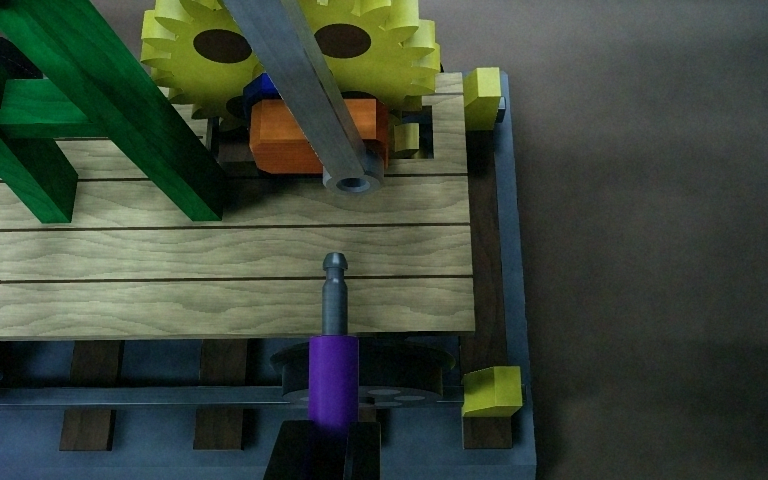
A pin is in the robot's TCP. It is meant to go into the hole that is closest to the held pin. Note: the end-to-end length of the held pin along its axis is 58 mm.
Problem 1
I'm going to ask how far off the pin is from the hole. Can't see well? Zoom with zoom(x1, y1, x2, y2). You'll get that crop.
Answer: zoom(180, 140, 440, 400)
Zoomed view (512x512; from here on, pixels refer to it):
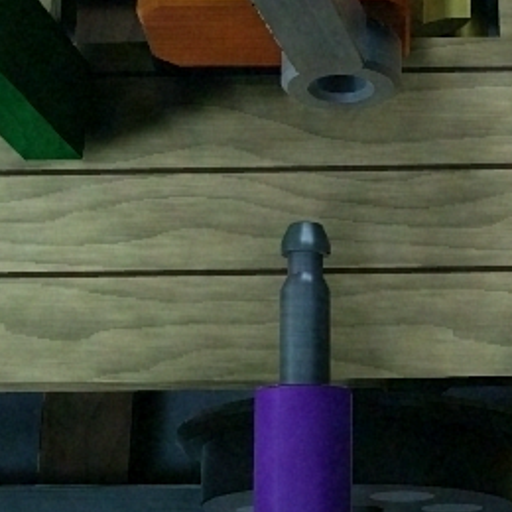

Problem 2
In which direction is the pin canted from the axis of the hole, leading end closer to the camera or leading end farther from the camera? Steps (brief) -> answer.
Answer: Leading end at [305, 224]
30 mm back along its center line: [303, 479]
If it were straight, that would be at [301, 476]
The difference has a component of 4.0 px farther from the camera
At about 1.34 px/mm, that's 4.0 / 1.34 = 3.0 mm
Its rear end leans asin(3.0 / 30) = 6° that way, so its leading end points closer to the camera
Answer: closer

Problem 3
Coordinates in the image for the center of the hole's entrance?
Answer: [341, 88]

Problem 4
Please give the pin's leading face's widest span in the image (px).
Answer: 44 px

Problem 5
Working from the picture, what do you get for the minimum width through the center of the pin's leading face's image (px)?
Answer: 10 px

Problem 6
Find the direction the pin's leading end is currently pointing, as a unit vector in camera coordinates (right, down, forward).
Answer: [-0.01, -0.97, 0.24]

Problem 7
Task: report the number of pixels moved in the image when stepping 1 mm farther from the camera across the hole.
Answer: 3.3

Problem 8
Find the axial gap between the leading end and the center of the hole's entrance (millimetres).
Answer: 18.1 mm

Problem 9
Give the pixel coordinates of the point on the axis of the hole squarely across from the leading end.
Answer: [340, 226]

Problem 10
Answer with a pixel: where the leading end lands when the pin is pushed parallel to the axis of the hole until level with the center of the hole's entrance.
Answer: [307, 87]

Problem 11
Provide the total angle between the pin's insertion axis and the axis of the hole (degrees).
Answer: 6°
